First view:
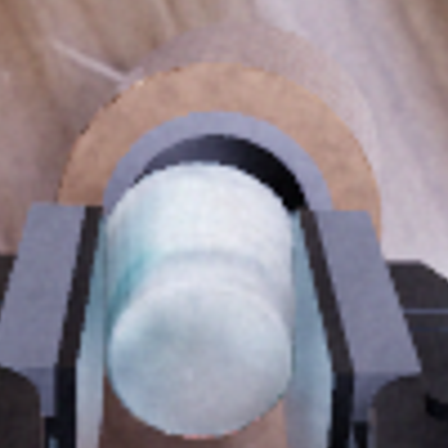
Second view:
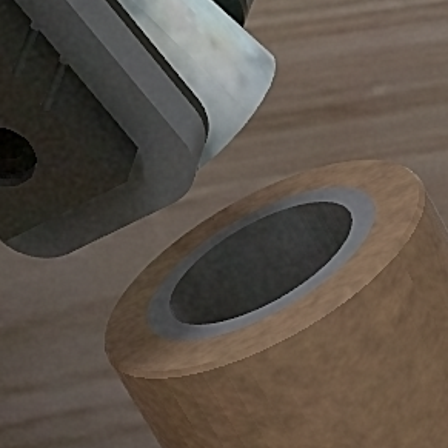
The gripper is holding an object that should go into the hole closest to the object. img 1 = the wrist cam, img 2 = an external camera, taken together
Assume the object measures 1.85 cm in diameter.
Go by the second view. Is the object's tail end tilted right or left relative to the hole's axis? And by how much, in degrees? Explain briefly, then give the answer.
Leading end at (201, 124)
10 mm back along its center line: (129, 51)
If it were straight, that would be at (151, 35)
The difference has a component of 27.0 px left
At about 10.8 px/mm, that's 27.0 / 10.8 = 2.5 mm
Its tail end leans asin(2.5 / 10) = 14° that way, so its leading end points right
Final answer: Left, 14 deg
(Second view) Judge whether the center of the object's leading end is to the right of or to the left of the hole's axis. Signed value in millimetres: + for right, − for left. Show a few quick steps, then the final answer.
Leading end at (201, 124), hole at (260, 262)
Gap along the axis ≈ 15.3 mm
Pushed straight in, it lands at (275, 254)
Its miss has a component of 17.0 px right
Scale that way ≈ 10.45 px/mm
Offset = 17.0 / 10.45 = 1.6 mm
Final answer: 1.6
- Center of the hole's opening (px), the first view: (216, 227)
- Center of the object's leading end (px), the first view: (199, 251)
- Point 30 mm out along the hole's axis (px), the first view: (187, 313)
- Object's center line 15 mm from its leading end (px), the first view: (200, 333)
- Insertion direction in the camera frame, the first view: [0.15, -0.17, 0.97]
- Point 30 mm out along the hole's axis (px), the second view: (111, 1)
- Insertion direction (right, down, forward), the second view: [0.46, 0.81, 0.35]
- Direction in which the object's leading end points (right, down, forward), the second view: [0.67, 0.67, 0.33]
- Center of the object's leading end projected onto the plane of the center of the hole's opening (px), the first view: (213, 212)
